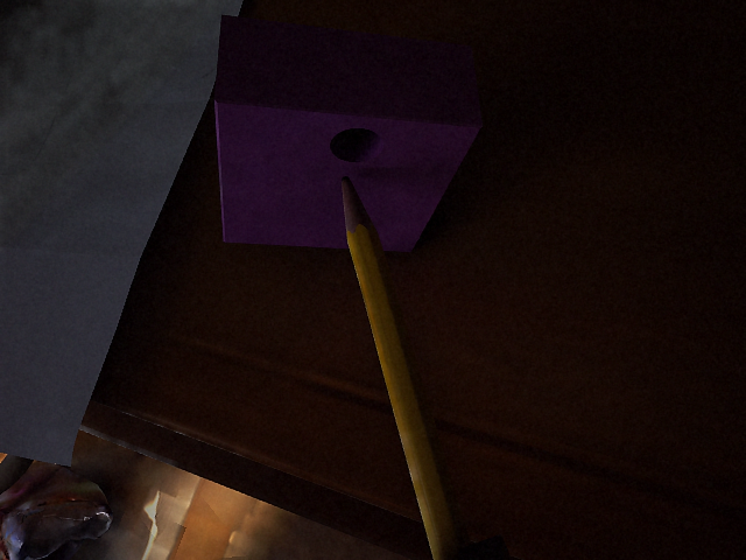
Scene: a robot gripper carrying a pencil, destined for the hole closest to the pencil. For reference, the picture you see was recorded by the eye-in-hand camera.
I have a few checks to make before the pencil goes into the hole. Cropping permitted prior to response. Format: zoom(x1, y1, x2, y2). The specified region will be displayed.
zoom(240, 70, 470, 300)
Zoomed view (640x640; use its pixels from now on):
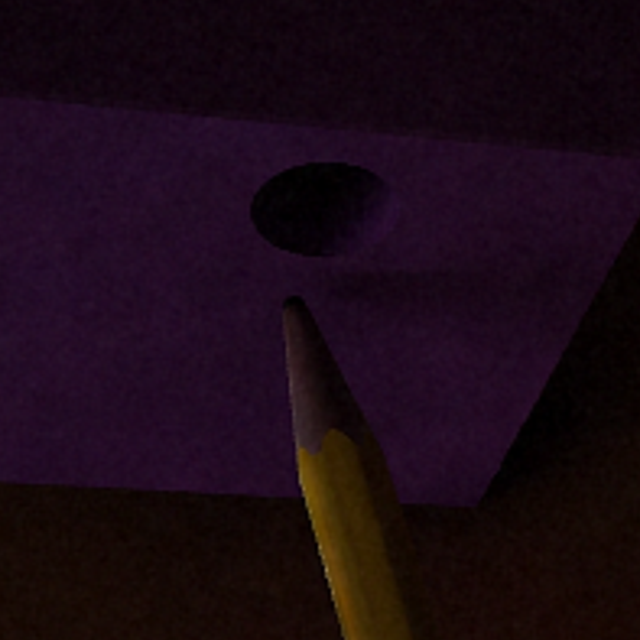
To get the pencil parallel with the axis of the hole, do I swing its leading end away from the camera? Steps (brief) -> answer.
If it were straight, the pencil would be seen about 56° from end-on
It's seen about 54° from end-on
Its tail end leans 56 - 54 = 2° towards the camera, so its leading end points away from the camera
So: No
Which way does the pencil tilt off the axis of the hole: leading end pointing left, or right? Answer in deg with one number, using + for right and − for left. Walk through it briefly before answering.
Leading end at [291, 298]
20 mm back along its center line: [347, 496]
If it were straight, that would be at [297, 508]
The difference has a component of 50.7 px right
At about 12.49 px/mm, that's 50.7 / 12.49 = 4.1 mm
Its tail end leans asin(4.1 / 20) = 12° that way, so its leading end points left
So: -12
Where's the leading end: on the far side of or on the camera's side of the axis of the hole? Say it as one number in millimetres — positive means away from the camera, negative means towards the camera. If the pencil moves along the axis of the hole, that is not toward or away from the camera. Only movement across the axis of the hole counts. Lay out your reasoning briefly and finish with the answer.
Leading end at [291, 298], hole at [325, 211]
Gap along the axis ≈ 1.8 mm
Pushed straight in, it lands at [291, 280]
Its miss has a component of 67.9 px away from the camera
Scale that way ≈ 7.13 px/mm
Offset = 67.9 / 7.13 = 9.5 mm
So: 9.5
